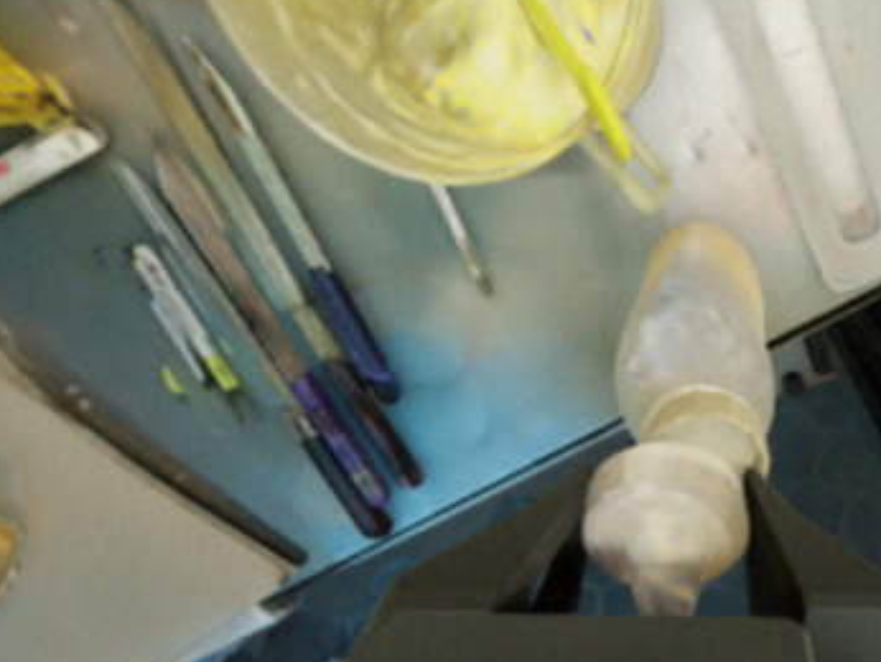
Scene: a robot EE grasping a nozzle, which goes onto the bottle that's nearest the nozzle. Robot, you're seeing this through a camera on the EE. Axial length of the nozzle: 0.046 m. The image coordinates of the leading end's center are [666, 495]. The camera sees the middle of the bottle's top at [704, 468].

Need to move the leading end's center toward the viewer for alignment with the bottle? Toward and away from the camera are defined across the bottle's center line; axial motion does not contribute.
yes

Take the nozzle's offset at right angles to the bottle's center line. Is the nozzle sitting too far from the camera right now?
Yes

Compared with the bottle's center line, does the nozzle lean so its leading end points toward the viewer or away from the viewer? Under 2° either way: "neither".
toward
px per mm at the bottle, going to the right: 3.3
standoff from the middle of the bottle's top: 0.0109 m
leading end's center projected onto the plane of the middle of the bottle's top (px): [668, 474]
